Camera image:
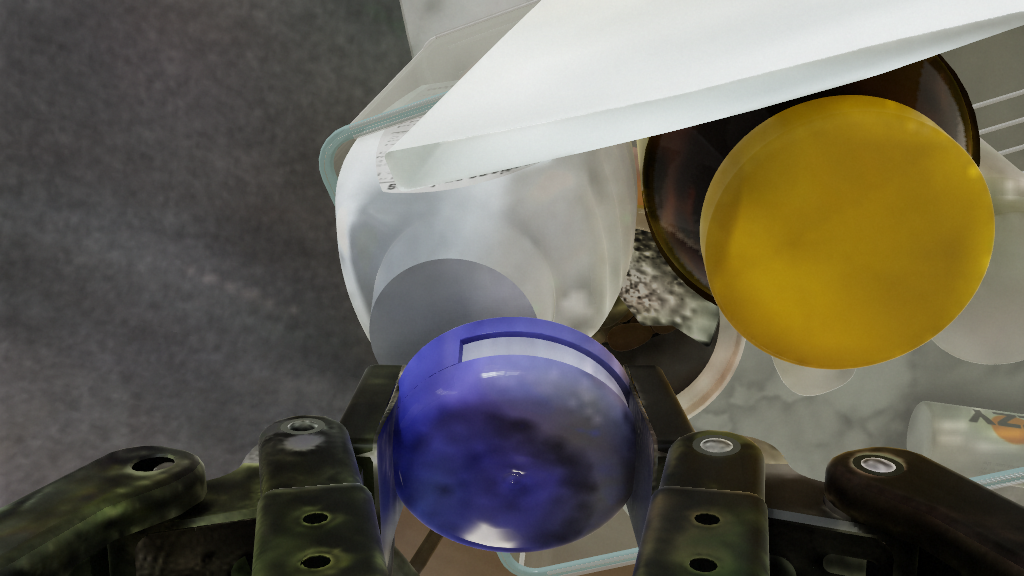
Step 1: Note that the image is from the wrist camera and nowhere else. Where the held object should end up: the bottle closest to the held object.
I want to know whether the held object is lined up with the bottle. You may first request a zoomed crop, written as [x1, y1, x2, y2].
[260, 126, 710, 576]
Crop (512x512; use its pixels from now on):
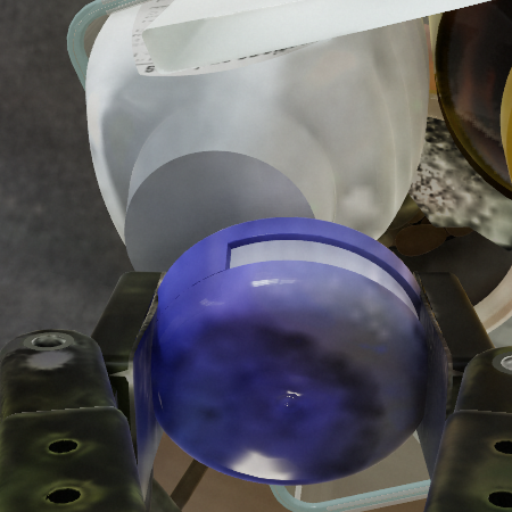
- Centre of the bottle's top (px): (220, 240)
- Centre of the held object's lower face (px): (289, 324)
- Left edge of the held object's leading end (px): (153, 303)
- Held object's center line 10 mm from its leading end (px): (288, 373)
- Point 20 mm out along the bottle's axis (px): (200, 310)
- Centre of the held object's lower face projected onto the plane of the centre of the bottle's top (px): (296, 282)
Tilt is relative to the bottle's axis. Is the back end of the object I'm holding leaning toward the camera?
No.
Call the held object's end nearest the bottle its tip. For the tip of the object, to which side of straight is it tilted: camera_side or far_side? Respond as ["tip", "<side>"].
["tip", "camera_side"]
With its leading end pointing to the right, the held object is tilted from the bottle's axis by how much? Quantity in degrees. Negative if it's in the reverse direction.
-6.1
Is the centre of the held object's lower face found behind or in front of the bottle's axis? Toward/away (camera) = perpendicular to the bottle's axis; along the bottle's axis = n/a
Behind
